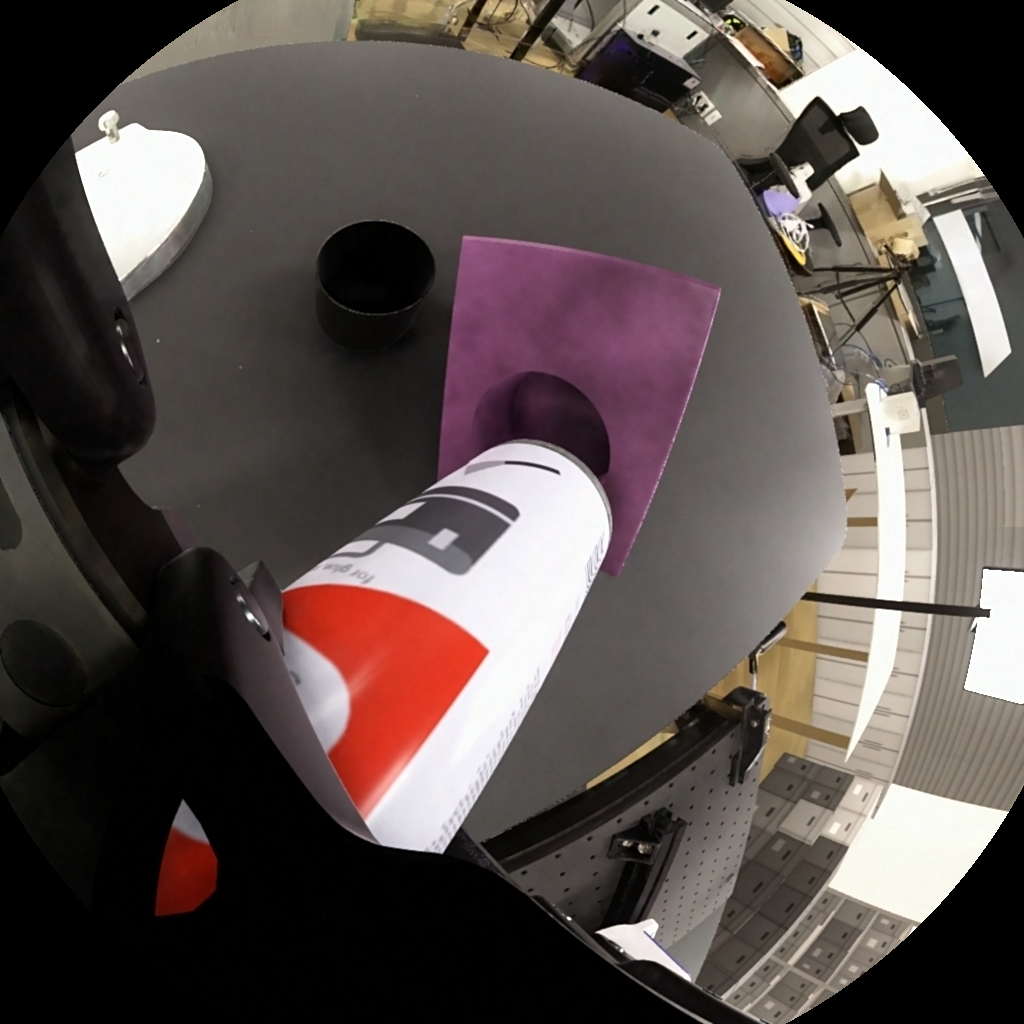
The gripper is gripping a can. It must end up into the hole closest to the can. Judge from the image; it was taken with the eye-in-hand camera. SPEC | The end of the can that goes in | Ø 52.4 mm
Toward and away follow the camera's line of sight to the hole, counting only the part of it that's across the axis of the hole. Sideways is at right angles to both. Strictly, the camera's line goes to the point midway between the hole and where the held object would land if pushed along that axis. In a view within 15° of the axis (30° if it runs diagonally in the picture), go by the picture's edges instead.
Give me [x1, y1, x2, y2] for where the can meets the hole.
[130, 150, 760, 780]
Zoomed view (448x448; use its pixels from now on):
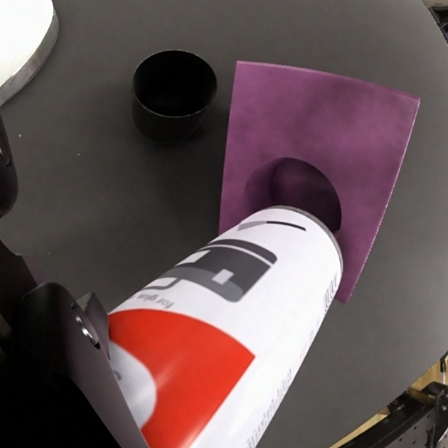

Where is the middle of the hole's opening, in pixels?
(288, 211)

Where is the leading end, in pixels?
(287, 260)

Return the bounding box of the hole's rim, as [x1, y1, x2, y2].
[243, 157, 341, 259]

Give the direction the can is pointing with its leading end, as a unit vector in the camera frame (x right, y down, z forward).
[0.42, -0.43, 0.80]

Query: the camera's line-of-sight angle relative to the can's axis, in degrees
35 degrees

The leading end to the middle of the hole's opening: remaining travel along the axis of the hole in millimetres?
18.1 mm

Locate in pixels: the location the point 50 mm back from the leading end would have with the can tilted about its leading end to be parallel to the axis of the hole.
(224, 327)

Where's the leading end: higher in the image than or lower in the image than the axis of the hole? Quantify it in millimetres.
Lower, 16.8 mm

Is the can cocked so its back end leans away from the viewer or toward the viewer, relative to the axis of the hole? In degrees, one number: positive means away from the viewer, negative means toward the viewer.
-4

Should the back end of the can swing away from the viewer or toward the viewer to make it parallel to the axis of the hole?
Away

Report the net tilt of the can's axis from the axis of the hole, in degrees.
4 degrees
